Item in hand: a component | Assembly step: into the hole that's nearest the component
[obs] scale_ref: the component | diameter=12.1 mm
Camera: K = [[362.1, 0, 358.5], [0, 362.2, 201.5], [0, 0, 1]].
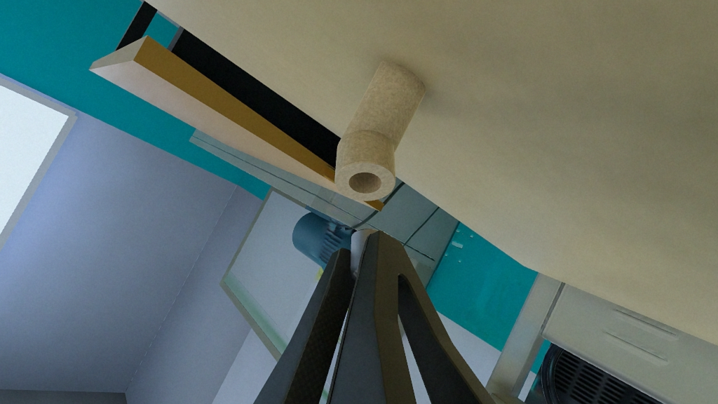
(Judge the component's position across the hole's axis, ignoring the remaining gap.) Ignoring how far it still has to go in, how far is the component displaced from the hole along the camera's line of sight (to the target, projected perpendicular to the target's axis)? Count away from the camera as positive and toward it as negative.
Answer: -4.1 mm

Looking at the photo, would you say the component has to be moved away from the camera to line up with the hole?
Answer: Yes

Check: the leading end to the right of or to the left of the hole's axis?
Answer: Right

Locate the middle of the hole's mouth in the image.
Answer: (365, 183)

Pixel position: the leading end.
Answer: (368, 236)

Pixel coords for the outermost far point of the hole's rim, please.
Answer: (365, 193)

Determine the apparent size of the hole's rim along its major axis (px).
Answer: 33 px

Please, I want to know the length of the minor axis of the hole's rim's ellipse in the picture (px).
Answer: 21 px

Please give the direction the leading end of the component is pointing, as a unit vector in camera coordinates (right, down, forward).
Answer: [0.01, -0.81, 0.58]

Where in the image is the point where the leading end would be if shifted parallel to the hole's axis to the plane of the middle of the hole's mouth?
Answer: (369, 176)
